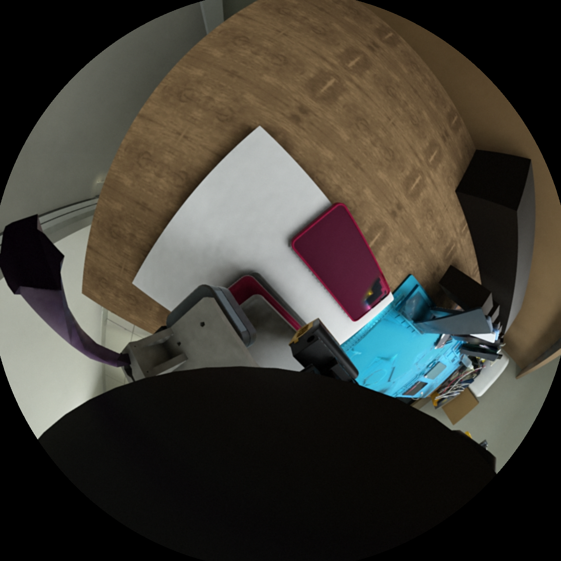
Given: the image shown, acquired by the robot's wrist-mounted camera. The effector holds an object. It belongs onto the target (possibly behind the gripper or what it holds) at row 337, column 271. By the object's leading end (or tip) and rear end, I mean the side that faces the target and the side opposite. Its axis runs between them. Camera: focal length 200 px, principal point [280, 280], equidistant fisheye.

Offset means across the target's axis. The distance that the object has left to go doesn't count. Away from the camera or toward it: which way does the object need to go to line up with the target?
away
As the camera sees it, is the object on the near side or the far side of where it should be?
the near side
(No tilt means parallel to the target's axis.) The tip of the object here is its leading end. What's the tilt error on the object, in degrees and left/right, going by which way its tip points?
5° left
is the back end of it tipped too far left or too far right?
right
